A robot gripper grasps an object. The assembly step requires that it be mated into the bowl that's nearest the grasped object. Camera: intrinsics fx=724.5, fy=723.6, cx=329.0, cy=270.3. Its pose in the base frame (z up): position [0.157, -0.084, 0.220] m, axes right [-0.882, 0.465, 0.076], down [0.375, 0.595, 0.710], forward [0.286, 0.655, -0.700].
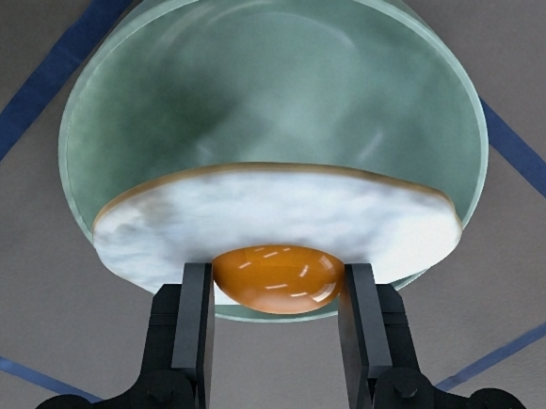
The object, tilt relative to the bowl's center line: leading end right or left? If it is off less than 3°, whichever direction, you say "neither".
neither
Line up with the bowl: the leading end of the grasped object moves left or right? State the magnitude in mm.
right, 0.1 mm
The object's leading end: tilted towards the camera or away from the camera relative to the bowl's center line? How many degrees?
towards, 27°
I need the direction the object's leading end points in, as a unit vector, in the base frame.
[-0.23, -0.38, -0.89]
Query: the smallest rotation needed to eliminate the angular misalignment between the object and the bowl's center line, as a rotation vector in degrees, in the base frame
[23, -14, 0]
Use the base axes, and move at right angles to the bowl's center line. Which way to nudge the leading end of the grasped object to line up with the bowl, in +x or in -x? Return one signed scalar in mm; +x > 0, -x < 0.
0.3
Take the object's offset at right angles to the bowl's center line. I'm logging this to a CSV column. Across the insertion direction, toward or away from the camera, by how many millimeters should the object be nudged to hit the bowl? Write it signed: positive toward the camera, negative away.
-0.9
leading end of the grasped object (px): [280, 239]
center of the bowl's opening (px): [278, 186]
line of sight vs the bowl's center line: 39°
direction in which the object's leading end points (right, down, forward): [-0.04, -0.95, 0.31]
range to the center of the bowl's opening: 20.7 cm
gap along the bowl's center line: 22.9 mm
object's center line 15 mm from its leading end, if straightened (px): [282, 280]
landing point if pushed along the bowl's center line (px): [278, 183]
